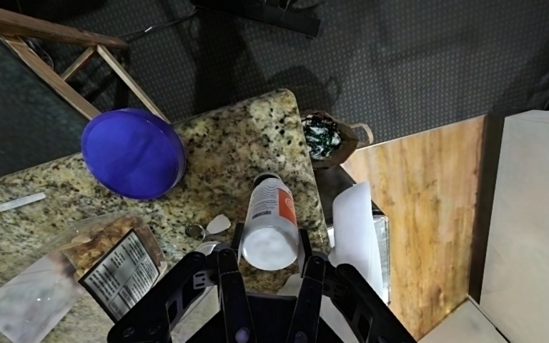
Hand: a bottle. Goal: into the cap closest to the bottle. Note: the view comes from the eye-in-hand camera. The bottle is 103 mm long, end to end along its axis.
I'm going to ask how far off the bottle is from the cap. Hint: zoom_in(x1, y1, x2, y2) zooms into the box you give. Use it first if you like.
zoom_in(220, 160, 330, 270)
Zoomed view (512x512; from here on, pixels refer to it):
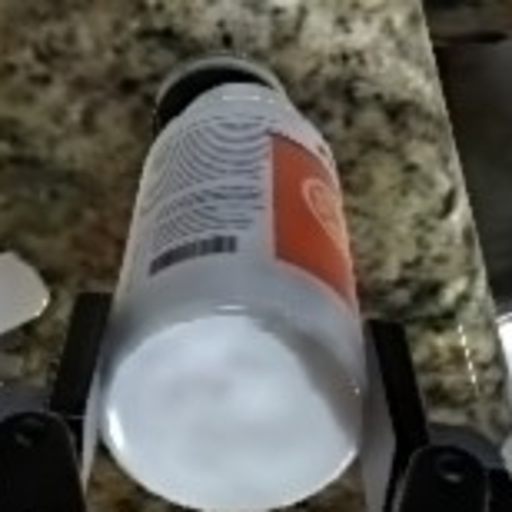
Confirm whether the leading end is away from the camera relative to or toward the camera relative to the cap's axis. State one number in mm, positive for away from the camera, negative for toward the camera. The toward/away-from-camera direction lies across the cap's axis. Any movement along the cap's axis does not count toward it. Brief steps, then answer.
Leading end at (241, 142), cap at (221, 131)
Gap along the axis ≈ 5.3 mm
Pushed straight in, it lands at (241, 133)
Its miss has a component of 1.4 px away from the camera
Scale that way ≈ 3.13 px/mm
Offset = 1.4 / 3.13 = 0.4 mm
Final answer: 0.4
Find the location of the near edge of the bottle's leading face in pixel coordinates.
(243, 82)
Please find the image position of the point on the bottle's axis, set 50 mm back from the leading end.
(238, 245)
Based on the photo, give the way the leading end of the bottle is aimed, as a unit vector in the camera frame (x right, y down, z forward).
[0.00, -0.39, 0.92]
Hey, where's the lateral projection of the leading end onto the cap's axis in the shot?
(221, 140)
